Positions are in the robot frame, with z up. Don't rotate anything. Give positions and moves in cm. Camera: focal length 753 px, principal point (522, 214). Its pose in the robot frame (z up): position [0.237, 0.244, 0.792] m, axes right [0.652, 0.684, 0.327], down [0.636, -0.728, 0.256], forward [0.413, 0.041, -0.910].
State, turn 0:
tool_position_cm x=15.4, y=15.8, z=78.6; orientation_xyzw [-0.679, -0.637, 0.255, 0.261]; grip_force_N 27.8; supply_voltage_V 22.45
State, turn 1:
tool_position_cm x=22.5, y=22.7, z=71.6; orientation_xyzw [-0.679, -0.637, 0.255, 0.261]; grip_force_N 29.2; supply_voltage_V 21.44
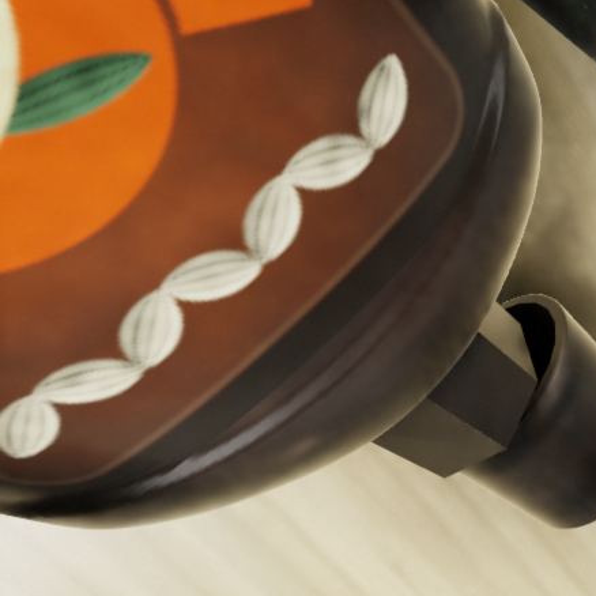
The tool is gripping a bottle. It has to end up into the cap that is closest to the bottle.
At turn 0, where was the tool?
x=15.4, y=15.8, z=78.6
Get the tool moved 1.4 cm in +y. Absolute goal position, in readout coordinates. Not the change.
x=22.5, y=24.1, z=71.6
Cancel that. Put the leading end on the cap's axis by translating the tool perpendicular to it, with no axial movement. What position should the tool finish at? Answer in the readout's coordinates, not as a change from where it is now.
x=22.5, y=23.1, z=70.8
